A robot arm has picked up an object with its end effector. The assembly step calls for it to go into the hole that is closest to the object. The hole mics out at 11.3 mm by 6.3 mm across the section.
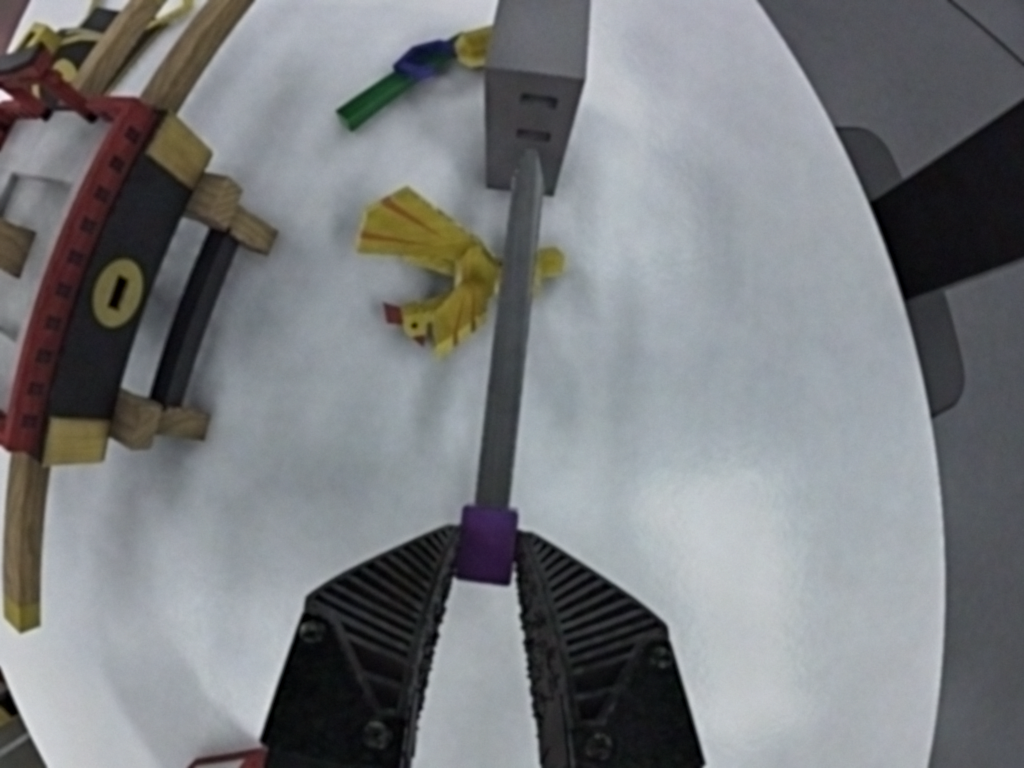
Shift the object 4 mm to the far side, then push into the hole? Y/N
No. That move goes the wrong way. Tilt the object's tail end 3° to the far side, pivoting on its leading end. Twist it 5° clockwise, as seen from its tail end. Move the object 4 mm to the near side. Then guide it straight in.
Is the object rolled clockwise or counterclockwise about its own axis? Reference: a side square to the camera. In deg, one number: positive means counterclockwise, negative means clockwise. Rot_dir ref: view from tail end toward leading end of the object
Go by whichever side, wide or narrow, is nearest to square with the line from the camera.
4
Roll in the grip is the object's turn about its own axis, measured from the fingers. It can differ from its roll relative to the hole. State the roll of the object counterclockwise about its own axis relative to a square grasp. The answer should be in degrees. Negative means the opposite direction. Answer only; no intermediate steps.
7
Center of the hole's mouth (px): [533, 135]
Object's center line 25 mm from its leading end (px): [524, 215]
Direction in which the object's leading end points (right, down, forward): [0.11, -0.98, 0.13]
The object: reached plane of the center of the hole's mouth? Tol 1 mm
No
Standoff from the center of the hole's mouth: 4 mm
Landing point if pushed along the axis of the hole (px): [533, 141]
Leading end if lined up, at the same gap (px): [532, 145]
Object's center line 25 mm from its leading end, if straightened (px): [524, 216]
